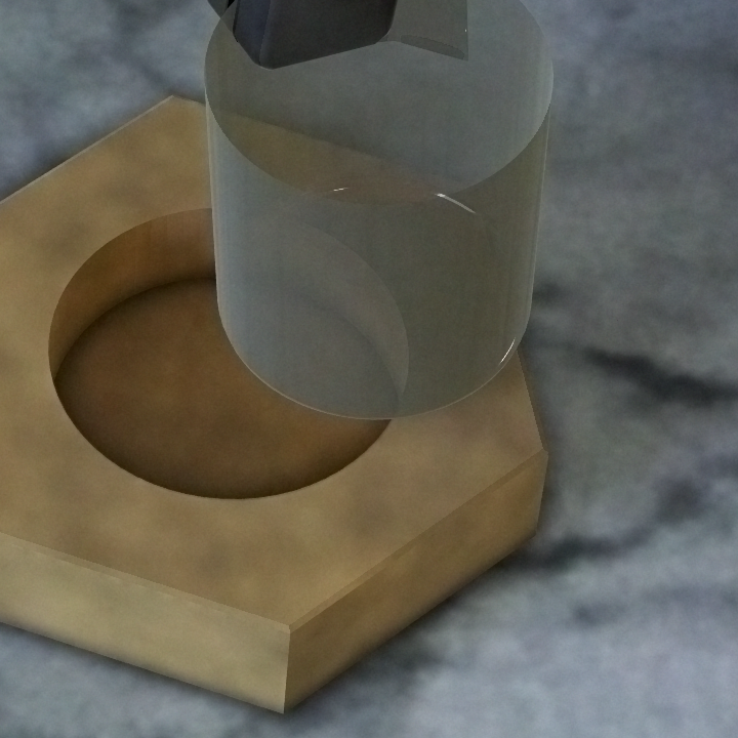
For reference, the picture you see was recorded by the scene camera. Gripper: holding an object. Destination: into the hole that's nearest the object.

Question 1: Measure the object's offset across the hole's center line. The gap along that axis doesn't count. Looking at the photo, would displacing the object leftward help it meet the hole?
Yes
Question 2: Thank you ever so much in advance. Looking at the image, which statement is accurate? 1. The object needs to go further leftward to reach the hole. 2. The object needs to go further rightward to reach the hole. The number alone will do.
1
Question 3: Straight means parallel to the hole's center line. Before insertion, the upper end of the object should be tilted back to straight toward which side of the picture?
Right
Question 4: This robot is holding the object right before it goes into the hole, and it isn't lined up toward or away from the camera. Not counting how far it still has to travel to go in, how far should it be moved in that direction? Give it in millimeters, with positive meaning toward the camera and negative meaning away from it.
+8.0 mm
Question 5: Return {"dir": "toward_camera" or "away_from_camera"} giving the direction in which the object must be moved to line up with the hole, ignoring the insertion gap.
{"dir": "toward_camera"}
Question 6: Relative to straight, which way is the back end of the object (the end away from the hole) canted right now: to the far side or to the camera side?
Far side
